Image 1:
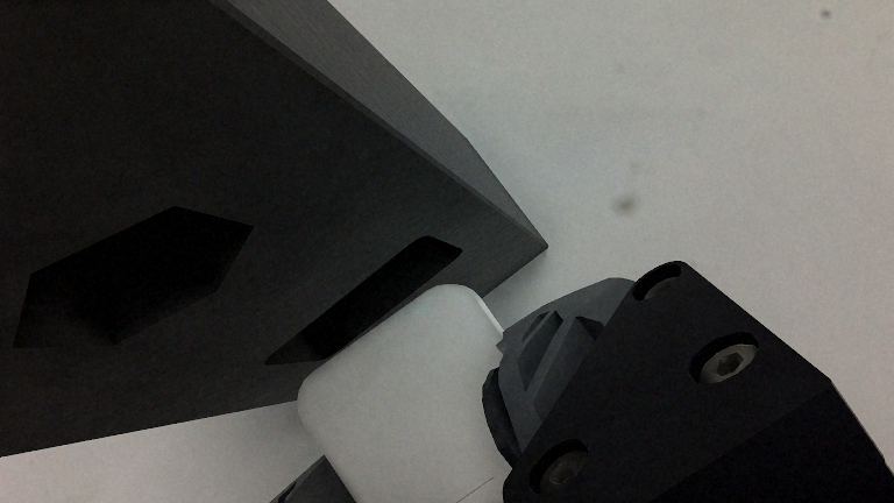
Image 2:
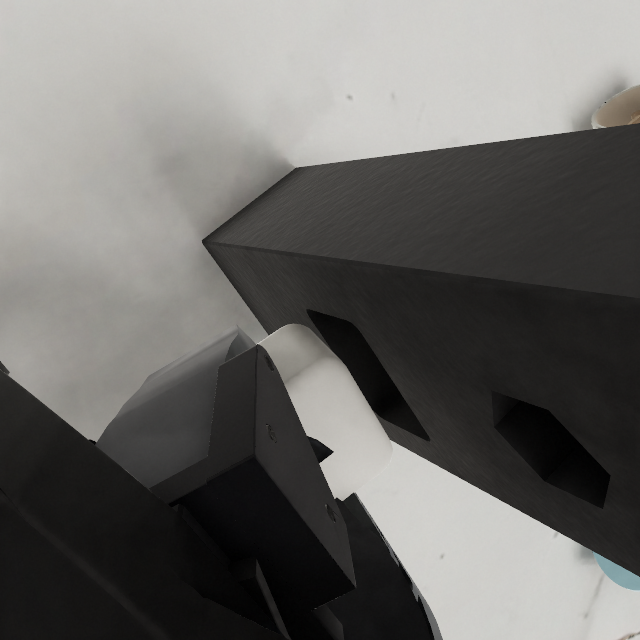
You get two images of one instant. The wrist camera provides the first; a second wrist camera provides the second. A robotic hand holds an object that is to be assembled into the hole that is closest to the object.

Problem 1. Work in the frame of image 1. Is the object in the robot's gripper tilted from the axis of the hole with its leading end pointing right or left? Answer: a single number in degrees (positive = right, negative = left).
-1
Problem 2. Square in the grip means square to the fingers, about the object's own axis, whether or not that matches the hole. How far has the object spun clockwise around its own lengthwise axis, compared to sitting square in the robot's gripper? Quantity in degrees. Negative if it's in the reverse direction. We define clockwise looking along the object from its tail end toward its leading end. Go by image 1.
7
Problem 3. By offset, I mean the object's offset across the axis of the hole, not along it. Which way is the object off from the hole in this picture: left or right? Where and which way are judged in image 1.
left
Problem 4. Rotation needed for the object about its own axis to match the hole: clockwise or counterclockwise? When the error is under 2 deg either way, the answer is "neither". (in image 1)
Counterclockwise
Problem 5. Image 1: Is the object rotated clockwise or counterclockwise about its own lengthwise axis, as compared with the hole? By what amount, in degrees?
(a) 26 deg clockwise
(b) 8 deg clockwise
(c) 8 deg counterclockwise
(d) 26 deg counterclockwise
b
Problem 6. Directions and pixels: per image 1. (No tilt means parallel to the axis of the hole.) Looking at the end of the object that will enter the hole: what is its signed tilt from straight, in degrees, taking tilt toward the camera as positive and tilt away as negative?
10°
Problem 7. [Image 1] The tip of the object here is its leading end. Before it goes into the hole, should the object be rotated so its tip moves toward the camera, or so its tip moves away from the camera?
It should be rotated so its tip moves away from the camera.
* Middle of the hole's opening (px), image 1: [369, 304]
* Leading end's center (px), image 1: [379, 328]
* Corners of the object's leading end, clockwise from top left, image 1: [289, 386], [443, 277], [454, 279], [326, 369]
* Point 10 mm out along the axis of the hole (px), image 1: [396, 345]
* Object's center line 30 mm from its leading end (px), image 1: [466, 455]
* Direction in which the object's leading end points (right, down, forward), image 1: [-0.57, -0.81, 0.09]
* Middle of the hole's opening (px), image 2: [366, 374]
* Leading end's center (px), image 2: [351, 385]
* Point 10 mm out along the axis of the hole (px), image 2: [338, 399]
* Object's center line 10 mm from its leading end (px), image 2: [319, 408]
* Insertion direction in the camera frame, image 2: [0.73, -0.63, 0.27]
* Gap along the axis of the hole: 5.2 mm
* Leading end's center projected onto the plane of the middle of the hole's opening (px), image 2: [365, 372]
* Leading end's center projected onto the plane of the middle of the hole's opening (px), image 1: [365, 306]
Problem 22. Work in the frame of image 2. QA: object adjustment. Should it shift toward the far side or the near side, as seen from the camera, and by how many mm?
Far side, 0.6 mm
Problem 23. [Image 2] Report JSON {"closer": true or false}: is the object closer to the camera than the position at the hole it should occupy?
{"closer": true}
